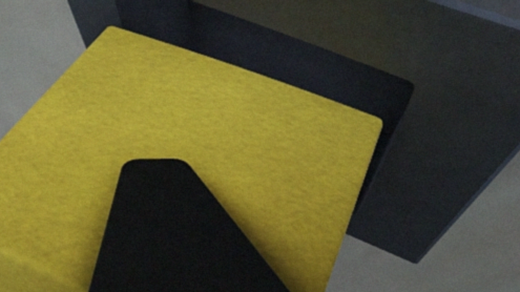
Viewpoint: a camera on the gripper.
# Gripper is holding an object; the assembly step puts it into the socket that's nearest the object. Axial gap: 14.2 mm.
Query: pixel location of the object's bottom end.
[222, 168]
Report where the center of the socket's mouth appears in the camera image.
[250, 113]
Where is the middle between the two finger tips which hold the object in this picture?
[152, 254]
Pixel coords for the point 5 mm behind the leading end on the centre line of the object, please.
[214, 182]
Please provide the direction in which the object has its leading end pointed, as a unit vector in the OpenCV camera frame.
[0.40, -0.68, 0.61]
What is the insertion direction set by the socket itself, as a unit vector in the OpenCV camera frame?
[0.46, -0.83, 0.32]
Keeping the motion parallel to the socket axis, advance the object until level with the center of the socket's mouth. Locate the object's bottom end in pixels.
[248, 121]
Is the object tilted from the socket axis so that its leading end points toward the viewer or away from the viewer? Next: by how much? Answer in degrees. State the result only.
19° away
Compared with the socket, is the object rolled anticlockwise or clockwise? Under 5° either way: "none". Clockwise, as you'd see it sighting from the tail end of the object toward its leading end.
none
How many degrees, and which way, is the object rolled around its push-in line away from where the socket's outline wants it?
2° clockwise.
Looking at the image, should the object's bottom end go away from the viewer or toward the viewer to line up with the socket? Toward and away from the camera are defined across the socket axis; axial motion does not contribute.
Toward
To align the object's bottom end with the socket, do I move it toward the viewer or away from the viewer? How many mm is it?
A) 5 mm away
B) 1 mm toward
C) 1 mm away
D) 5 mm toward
D
